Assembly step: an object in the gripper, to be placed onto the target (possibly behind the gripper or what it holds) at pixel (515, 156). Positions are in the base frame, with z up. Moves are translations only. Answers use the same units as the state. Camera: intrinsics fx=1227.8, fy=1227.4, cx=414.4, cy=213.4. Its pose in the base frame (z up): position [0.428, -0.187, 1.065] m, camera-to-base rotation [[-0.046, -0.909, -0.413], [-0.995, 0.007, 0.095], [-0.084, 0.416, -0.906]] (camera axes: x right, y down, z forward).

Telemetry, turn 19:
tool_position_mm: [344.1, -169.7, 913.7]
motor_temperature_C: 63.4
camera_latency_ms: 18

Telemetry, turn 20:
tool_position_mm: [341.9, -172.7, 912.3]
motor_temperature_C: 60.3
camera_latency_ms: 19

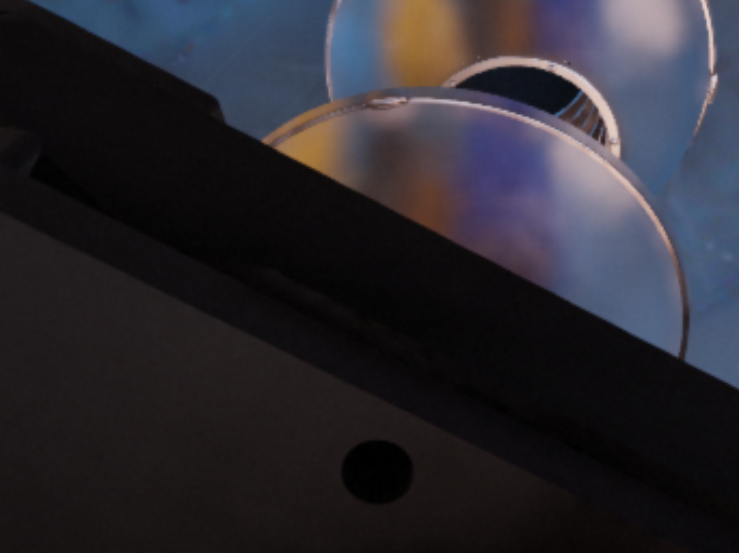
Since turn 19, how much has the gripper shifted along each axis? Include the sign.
[-2.2, -3.0, -1.4]

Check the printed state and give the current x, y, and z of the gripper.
[341.9, -172.7, 912.3]

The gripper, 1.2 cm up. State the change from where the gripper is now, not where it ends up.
[0.0, 0.0, 12.0]

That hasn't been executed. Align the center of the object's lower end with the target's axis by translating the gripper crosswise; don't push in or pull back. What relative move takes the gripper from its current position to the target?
[16.6, -11.2, 0.0]
